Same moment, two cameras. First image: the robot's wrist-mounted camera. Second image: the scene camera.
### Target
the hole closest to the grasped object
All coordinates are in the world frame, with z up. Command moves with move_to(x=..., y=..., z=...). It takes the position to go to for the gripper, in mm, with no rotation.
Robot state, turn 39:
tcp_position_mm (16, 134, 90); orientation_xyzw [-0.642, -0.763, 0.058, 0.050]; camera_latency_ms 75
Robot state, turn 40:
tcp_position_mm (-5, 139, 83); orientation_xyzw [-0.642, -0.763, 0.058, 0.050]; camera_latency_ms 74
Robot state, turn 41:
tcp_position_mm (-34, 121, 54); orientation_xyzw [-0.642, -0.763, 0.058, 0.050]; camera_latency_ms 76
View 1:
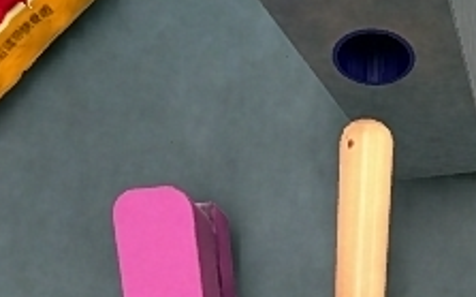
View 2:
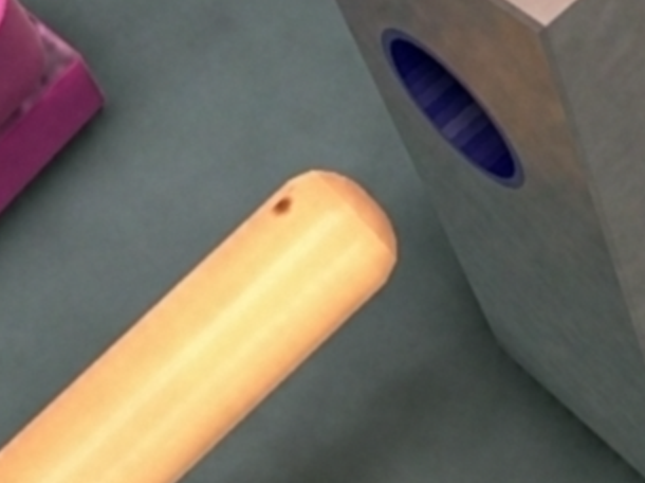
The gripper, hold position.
move_to(x=-34, y=121, z=54)
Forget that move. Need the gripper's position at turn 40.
(-5, 139, 83)
